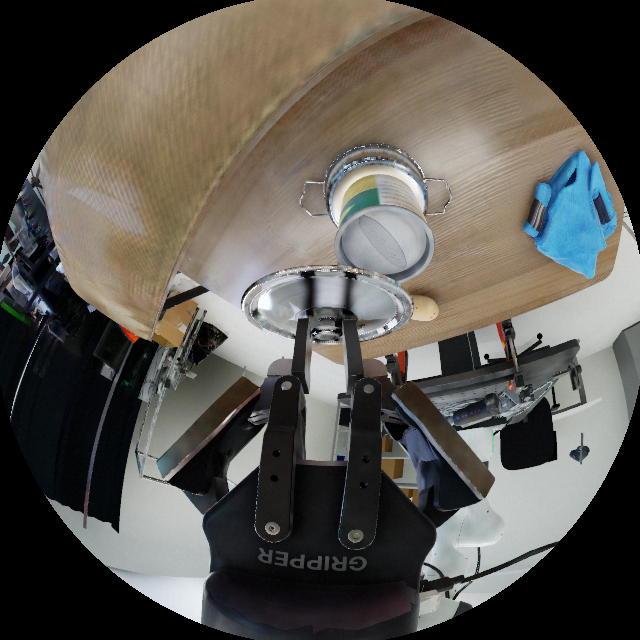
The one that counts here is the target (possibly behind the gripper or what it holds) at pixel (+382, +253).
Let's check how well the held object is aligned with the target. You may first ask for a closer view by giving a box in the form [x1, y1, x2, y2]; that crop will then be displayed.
[170, 120, 500, 450]
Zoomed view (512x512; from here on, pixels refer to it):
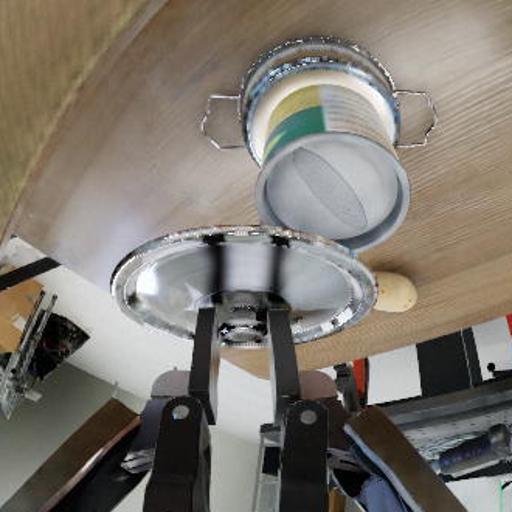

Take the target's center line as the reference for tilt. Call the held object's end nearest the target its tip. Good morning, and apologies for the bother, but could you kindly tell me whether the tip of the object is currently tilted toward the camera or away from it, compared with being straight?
Toward

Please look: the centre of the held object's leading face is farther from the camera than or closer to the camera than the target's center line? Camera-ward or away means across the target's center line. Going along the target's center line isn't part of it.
farther

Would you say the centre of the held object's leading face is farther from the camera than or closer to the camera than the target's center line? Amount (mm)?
farther, 13.3 mm

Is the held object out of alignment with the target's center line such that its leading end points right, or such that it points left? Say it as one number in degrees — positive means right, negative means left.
-5

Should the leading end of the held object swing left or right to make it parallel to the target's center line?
right

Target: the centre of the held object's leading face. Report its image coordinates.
[244, 300]

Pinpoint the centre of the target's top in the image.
[329, 206]

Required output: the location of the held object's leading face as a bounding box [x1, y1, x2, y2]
[131, 234, 357, 336]

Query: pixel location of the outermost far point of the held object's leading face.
[250, 336]

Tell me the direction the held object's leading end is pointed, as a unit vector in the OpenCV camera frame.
[0.03, -0.92, 0.39]

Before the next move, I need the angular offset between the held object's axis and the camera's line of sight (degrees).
65°

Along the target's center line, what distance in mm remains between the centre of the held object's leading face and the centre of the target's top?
40.9 mm

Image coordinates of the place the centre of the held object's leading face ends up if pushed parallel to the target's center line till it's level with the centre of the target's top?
[255, 225]

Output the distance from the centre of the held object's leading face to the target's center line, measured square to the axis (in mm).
34.4 mm
